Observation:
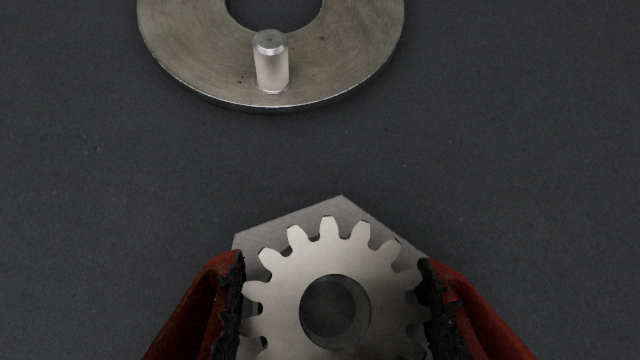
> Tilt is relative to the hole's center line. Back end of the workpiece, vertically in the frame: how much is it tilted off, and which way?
8°, down
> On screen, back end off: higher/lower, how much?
Lower, 8°
